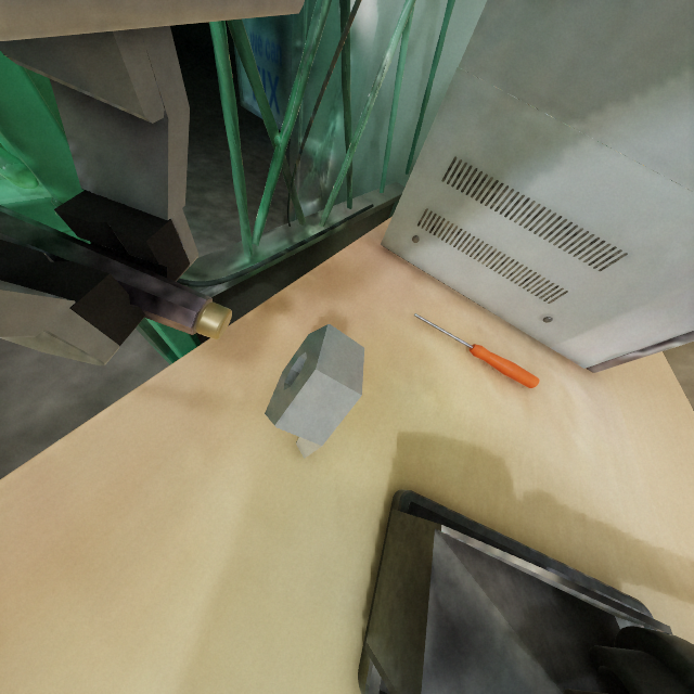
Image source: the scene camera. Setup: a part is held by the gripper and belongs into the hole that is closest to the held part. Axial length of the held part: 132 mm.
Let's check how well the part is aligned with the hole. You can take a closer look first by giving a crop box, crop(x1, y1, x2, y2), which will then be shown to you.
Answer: crop(130, 190, 410, 470)
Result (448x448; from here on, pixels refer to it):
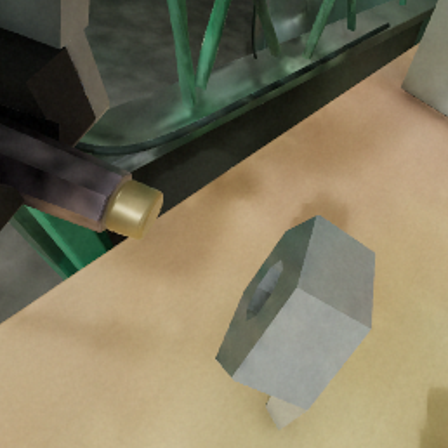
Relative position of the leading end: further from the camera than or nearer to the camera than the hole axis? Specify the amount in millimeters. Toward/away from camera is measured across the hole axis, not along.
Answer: 6 mm nearer
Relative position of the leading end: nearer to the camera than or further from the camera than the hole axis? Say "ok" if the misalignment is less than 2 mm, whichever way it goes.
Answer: nearer
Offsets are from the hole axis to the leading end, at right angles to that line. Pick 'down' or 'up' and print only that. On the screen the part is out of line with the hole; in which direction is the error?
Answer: up
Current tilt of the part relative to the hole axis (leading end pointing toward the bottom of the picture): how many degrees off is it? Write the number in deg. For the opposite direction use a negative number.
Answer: -8
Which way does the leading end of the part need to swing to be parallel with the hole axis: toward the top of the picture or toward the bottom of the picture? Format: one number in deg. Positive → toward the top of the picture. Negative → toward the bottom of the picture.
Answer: -8
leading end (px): (153, 217)
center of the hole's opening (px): (264, 289)
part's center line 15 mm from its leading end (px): (59, 179)
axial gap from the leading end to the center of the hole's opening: 26 mm
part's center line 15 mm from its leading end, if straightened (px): (65, 168)
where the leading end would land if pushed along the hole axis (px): (274, 284)
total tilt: 8 degrees
